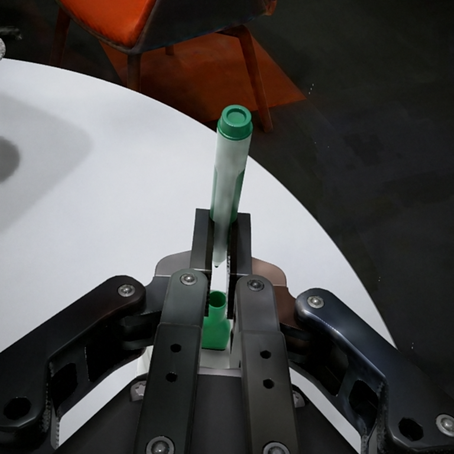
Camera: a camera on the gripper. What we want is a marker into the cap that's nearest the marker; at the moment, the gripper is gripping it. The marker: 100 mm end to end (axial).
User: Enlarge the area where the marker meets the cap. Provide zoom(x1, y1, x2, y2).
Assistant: zoom(150, 210, 260, 320)
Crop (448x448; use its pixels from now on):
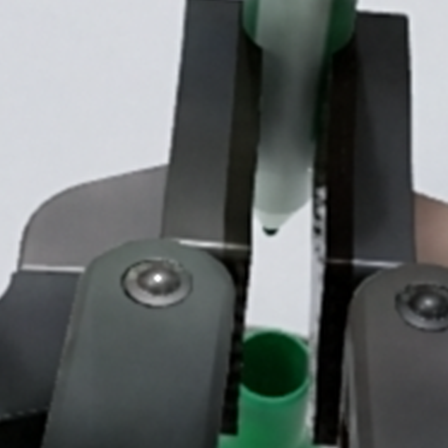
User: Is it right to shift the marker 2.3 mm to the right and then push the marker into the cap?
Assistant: Not yet. Tilt the marker's tail end 10° further from the camera, pivoting on its bottom. Then make that move, and guide it straight in.
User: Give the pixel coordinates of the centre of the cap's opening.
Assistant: (271, 365)
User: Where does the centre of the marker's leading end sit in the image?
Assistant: (269, 236)
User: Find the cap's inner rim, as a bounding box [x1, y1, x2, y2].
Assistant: [233, 332, 309, 398]
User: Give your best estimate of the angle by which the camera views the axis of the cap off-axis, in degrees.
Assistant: 32°
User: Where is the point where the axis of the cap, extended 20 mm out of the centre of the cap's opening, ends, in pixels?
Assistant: (285, 273)
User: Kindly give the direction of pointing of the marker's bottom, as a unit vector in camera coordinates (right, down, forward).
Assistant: [-0.08, 0.50, 0.86]
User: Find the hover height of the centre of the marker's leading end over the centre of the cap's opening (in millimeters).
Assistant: 27.3 mm
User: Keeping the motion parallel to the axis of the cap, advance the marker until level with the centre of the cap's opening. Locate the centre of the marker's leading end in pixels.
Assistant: (252, 364)
